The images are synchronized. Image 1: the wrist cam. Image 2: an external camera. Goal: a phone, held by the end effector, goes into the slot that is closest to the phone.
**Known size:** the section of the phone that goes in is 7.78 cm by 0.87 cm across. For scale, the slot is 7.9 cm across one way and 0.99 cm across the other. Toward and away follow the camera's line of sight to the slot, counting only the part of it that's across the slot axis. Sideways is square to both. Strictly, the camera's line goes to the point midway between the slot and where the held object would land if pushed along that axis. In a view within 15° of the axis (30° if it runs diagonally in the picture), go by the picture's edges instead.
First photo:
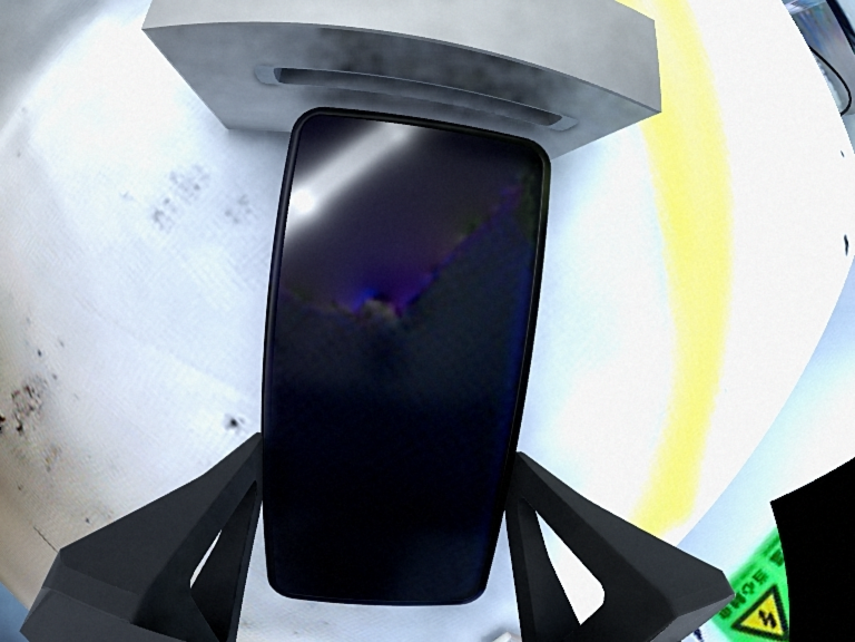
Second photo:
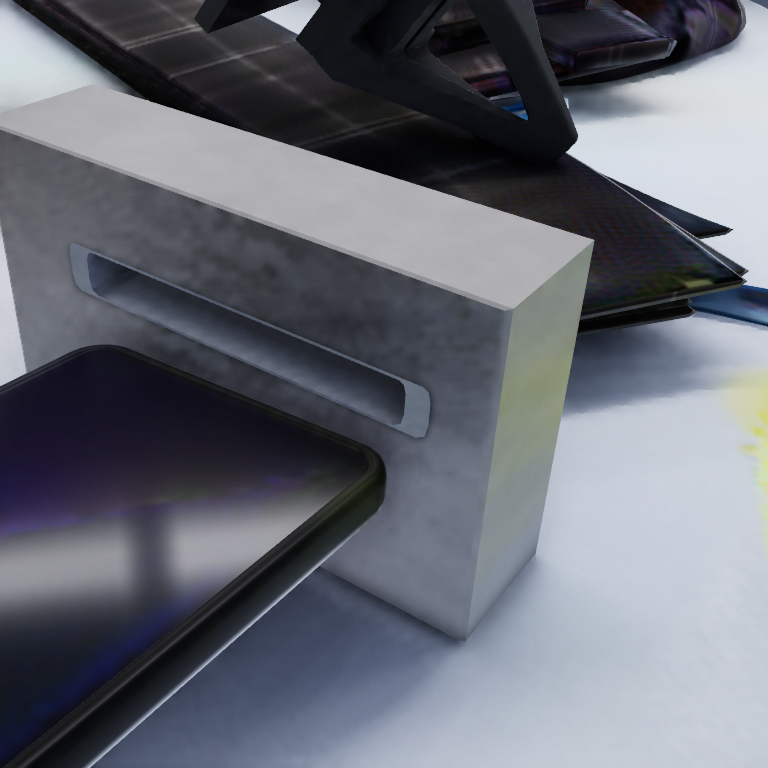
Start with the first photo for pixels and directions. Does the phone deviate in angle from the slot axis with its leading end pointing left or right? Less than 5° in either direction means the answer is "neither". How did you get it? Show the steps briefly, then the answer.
Leading end at [427, 122]
50 mm back along its center line: [407, 288]
If it were straight, that would be at [409, 288]
The difference has a component of 2.0 px left
At about 3.53 px/mm, that's 2.0 / 3.53 = 0.6 mm
Its rear end leans asin(0.6 / 50) = 1° that way, so its leading end points right
Final answer: neither

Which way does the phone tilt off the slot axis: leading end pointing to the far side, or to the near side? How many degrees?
far side, 2°

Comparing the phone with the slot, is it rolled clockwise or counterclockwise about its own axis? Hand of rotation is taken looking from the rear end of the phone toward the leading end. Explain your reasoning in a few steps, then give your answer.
Across its leading end, its midline runs from [311, 109] to [537, 144]
Matched to the slot, that would run from [310, 106] to [534, 146]
So it's rolled about 4° counterclockwise
Final answer: counterclockwise

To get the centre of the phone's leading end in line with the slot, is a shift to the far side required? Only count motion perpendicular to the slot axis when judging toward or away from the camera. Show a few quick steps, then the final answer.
The first photo: leading end at [427, 122], slot at [422, 91]
The second photo: leading end at [240, 407], slot at [232, 333]
Let g be the gap along the axis, d the offset away from the first photo's camera, and s the offset to the right in the first photo
s ≈ 2.5 mm
In the first photo it looks 9.2 mm out along the axis: 0.9 g + 0.43 d - 0.01 s = 9.2
In the second photo it looks 13.1 mm across the axis (down is positive): 0.83 d + 0.56 s = 13.1
Solving: g = 3.5 mm, d = 14.1 mm
Final answer: no
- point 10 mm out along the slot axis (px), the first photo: [418, 124]
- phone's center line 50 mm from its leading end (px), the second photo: [33, 539]
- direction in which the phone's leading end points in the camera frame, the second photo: [0.57, -0.41, 0.72]
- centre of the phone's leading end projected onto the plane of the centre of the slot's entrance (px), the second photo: [252, 399]
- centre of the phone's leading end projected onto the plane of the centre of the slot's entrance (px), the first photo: [429, 111]
